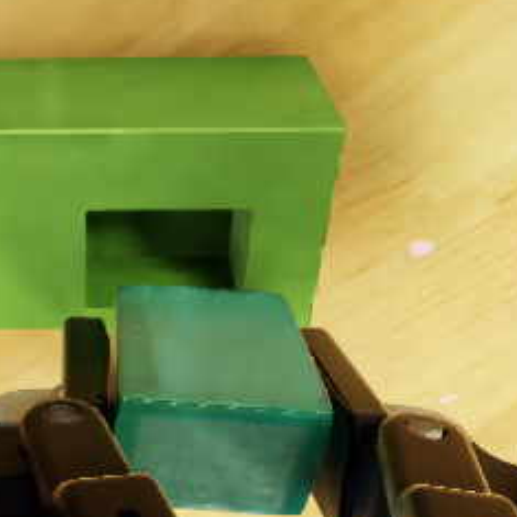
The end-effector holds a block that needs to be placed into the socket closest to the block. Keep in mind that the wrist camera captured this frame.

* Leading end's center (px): [192, 338]
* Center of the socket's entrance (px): [166, 261]
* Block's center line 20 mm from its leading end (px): [204, 407]
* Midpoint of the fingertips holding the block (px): [189, 365]
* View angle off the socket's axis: 36°
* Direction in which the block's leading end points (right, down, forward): [0.03, -0.50, 0.87]
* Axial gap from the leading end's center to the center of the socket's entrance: 23.6 mm
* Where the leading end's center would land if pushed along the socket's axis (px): [180, 267]
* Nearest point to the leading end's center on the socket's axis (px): [176, 332]
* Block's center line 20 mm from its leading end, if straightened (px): [205, 413]

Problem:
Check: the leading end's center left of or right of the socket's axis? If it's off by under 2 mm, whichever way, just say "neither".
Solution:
Right

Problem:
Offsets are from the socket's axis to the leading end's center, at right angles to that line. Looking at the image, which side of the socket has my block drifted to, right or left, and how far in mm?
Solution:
Right, 2.8 mm

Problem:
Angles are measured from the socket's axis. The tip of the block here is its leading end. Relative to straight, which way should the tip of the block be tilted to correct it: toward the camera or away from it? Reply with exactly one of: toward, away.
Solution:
toward

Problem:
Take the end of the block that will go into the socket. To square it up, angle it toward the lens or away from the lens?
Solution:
Toward the lens

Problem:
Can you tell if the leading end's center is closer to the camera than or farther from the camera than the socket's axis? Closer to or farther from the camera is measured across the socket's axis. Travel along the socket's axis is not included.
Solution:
Farther

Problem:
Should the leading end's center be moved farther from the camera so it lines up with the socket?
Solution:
No

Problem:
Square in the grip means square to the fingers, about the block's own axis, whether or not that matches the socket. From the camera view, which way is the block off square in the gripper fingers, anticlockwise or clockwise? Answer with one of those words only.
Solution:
clockwise

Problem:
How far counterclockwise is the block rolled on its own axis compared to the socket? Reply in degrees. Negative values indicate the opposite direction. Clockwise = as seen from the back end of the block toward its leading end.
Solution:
-5

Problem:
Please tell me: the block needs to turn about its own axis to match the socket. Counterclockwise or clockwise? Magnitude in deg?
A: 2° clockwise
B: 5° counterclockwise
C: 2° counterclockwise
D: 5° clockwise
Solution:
B
